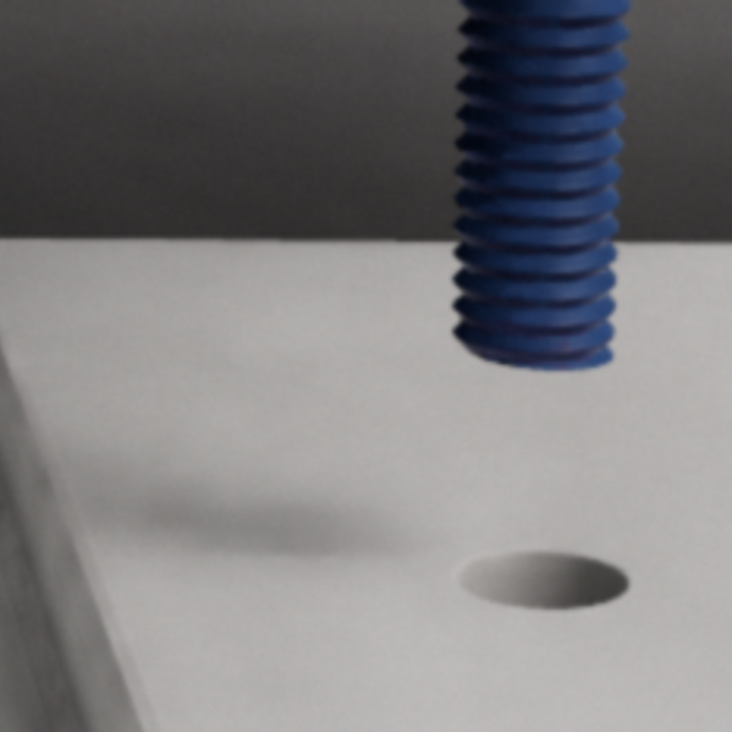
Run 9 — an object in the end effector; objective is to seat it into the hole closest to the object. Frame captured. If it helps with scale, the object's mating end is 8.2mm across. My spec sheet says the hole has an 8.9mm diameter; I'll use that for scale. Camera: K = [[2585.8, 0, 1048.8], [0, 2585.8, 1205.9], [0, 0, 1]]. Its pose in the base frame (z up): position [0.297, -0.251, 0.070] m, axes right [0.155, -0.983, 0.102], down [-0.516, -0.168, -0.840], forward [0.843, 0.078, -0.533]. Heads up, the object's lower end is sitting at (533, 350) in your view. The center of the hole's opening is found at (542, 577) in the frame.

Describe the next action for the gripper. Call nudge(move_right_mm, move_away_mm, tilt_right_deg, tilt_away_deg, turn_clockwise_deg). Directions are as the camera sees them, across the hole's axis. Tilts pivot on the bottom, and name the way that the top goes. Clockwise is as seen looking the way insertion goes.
nudge(0.4, -0.3, -2, 0, 0)
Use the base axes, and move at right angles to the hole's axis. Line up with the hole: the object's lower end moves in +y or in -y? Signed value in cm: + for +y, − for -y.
-0.05
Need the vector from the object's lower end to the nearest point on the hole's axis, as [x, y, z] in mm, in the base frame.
[-0.1, -0.5, 0.0]
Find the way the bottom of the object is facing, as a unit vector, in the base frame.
[-0.01, 0.03, -1.00]
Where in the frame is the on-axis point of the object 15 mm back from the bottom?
(541, 36)
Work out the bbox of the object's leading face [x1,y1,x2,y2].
[452, 328, 614, 373]
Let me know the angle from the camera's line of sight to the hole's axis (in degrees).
71°
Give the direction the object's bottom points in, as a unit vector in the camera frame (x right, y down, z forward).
[-0.13, 0.84, 0.52]
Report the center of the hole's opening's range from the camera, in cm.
14.6 cm
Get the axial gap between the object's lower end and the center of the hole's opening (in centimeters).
1.20 cm
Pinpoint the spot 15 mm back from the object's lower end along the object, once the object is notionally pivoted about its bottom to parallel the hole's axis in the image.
(532, 35)
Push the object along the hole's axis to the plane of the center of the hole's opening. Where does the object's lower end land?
(534, 575)
